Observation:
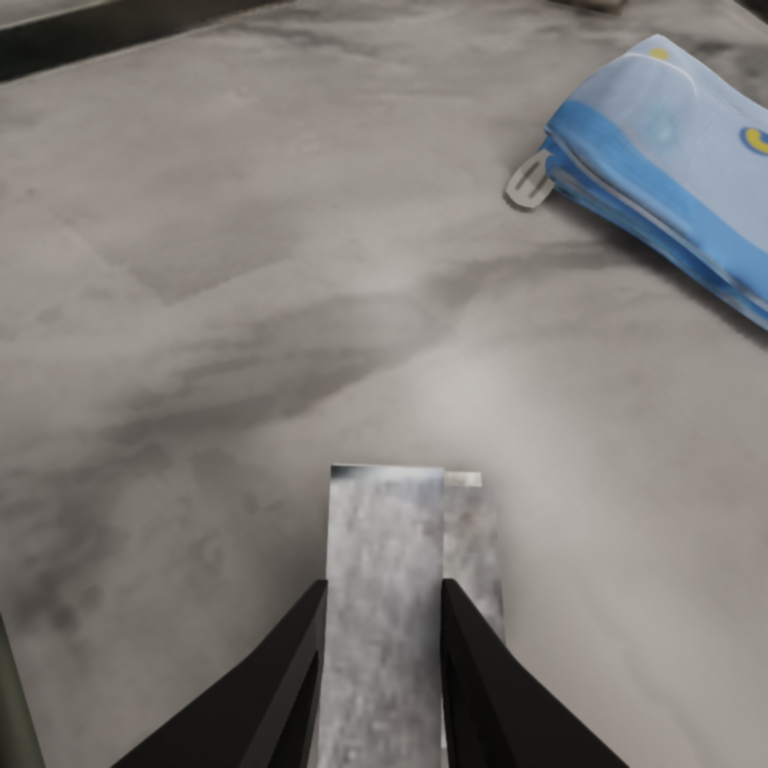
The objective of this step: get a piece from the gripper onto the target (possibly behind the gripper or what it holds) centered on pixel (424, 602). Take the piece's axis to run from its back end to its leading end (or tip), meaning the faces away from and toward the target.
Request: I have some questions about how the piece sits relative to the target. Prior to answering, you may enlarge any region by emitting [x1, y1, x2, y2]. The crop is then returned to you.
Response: [220, 338, 650, 768]
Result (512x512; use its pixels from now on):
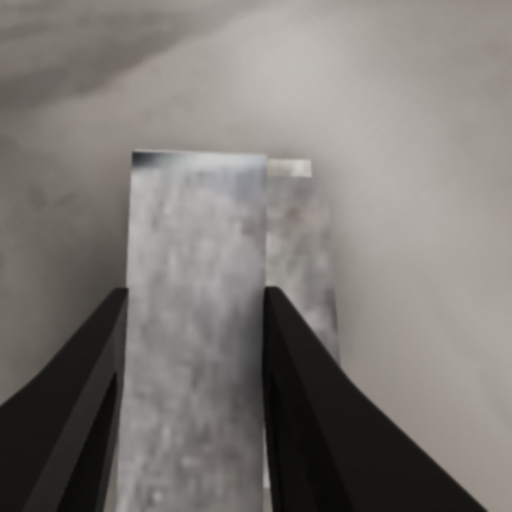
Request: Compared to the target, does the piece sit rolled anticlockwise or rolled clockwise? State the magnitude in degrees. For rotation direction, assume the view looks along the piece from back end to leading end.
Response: 0°
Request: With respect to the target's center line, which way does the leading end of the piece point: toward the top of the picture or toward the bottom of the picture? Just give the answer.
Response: Up
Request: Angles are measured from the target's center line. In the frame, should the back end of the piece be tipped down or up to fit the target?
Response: up
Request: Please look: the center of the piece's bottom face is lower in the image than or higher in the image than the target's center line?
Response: Higher
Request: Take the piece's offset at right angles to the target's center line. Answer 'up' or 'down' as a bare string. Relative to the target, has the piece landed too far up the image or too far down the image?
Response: up
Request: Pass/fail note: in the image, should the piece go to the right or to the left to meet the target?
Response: To the right
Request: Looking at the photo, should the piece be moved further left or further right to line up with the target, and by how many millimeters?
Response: Further right, 14.5 mm
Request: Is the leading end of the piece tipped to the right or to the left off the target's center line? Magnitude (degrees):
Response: 5° right
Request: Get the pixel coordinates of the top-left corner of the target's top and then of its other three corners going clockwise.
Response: (153, 171), (327, 176), (351, 489), (138, 489)
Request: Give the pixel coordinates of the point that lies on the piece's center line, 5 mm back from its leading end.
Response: (194, 334)
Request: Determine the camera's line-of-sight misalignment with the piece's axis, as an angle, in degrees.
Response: 21
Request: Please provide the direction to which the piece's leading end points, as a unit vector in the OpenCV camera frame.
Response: [0.02, 0.13, 0.99]
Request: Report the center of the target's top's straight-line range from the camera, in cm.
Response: 15.1 cm
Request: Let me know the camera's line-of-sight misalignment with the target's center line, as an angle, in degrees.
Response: 10
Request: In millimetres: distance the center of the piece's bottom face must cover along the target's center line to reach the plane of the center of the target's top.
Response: Unclear from nearly end-on: roughly 23 to 39 mm. A look from the side would settle it.
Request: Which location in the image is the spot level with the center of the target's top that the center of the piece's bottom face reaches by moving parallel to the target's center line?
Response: (188, 312)
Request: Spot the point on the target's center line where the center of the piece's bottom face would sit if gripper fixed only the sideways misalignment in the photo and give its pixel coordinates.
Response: (261, 328)
